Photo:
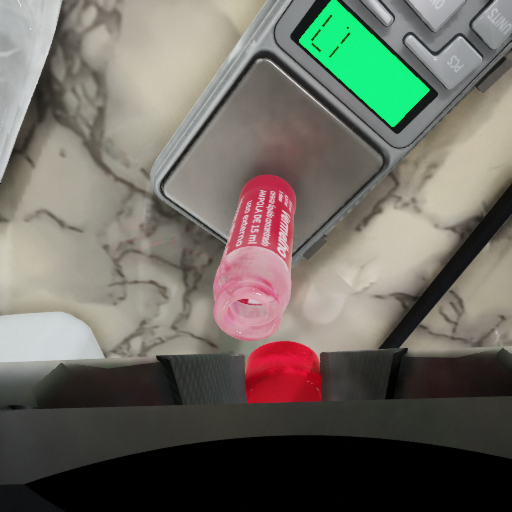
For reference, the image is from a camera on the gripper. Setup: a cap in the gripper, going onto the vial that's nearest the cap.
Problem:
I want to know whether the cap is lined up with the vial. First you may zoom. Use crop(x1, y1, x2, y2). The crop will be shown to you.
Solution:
crop(170, 270, 400, 500)
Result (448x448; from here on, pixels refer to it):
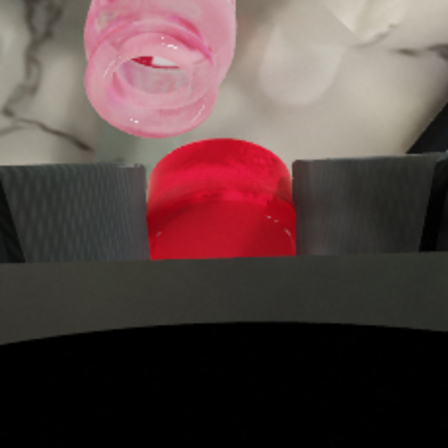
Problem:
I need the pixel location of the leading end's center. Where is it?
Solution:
(219, 184)
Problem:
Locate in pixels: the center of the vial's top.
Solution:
(150, 91)
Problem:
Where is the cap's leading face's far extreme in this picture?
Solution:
(211, 229)
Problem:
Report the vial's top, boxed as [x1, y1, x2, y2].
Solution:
[83, 36, 217, 141]
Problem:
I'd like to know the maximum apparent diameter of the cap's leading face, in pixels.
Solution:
143
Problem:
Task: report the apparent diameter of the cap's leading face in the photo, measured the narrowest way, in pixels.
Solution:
93
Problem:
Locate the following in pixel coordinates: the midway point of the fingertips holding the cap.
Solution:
(221, 225)
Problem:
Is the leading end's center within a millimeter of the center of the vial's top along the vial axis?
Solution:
no
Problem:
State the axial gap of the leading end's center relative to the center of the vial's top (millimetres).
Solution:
7.2
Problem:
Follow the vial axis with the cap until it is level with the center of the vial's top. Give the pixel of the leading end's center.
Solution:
(222, 140)
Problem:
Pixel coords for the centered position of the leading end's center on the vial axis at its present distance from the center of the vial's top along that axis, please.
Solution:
(142, 133)
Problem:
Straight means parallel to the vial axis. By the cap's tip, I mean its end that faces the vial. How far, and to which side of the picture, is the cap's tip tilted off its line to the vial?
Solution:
6° to the left
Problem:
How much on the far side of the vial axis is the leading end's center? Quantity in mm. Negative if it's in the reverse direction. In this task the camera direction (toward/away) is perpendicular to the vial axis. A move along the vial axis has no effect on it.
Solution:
6.2
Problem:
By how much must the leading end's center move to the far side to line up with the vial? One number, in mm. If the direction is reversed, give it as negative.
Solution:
-6.2
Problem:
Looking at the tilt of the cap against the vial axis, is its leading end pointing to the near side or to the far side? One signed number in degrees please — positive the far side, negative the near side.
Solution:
-5
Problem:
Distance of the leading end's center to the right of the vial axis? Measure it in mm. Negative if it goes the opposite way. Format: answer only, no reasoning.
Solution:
9.1
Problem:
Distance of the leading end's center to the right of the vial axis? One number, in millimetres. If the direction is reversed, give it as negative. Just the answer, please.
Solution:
9.1
